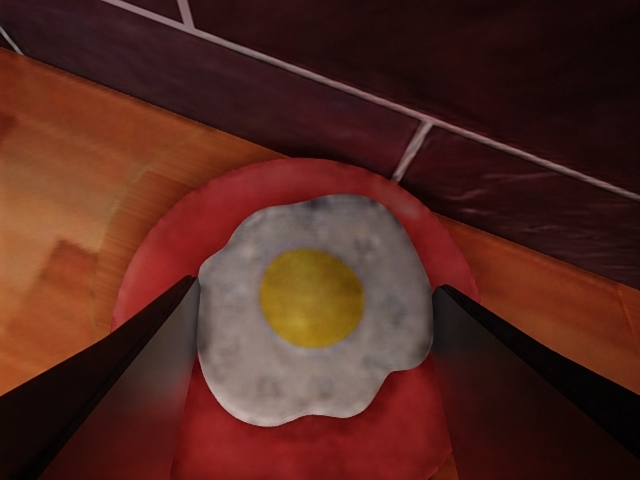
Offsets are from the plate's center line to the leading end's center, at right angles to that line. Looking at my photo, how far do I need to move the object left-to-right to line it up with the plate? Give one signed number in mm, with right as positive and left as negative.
-0.8 mm
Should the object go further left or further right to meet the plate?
left
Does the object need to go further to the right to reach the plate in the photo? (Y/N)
N
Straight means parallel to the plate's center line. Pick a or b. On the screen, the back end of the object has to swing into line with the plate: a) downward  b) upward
a
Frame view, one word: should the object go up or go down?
down
